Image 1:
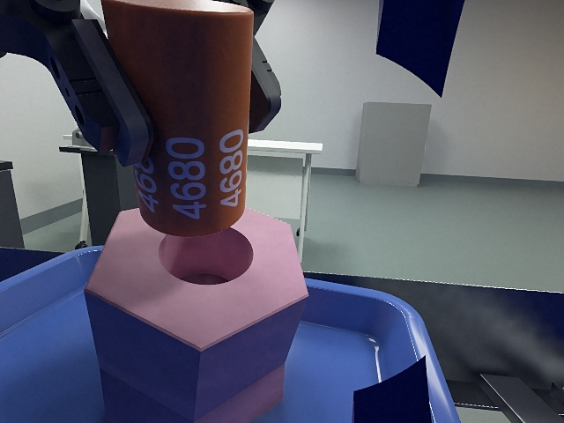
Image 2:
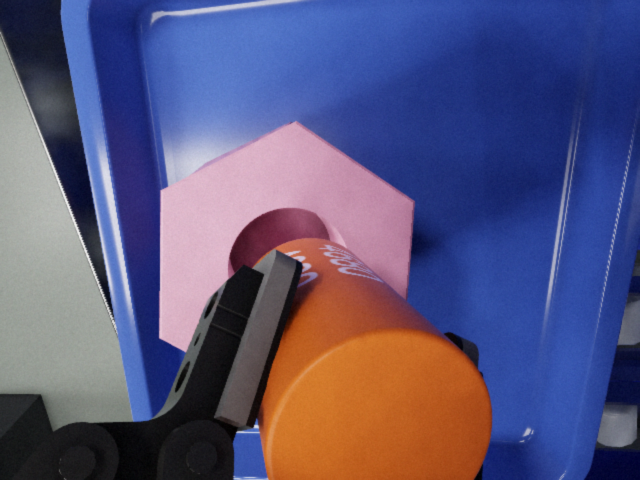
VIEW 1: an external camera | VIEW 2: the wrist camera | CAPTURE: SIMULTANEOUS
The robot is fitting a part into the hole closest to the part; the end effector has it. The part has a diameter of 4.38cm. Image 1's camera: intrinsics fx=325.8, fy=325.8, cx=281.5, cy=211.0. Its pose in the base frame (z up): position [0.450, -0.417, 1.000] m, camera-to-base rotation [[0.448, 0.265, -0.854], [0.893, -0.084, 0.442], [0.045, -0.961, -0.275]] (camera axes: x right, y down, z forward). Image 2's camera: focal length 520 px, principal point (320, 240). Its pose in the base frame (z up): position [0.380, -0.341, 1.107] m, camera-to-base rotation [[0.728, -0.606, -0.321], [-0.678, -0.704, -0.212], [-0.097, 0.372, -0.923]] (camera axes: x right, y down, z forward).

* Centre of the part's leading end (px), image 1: (194, 205)
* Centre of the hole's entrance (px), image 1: (207, 250)
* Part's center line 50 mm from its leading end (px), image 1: (186, 87)
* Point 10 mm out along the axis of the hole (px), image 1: (209, 233)
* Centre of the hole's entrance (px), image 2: (289, 268)
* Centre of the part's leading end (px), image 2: (307, 304)
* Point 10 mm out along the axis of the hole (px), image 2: (292, 274)
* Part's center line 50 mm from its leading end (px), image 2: (348, 378)
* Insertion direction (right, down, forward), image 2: [-0.16, -0.14, 0.98]
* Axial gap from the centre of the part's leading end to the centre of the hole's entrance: 25 mm
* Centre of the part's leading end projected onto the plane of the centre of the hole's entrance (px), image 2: (298, 286)
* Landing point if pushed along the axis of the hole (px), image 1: (192, 248)
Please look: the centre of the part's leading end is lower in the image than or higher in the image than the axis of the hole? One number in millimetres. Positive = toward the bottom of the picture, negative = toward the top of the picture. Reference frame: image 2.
+7
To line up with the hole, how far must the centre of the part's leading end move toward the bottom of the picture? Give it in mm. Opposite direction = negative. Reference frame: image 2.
-7
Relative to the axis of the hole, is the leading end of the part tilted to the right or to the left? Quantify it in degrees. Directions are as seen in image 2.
Left, 3°
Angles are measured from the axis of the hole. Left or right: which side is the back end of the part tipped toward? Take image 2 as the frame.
Right
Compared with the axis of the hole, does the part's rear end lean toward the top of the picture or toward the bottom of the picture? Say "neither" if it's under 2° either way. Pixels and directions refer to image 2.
Down
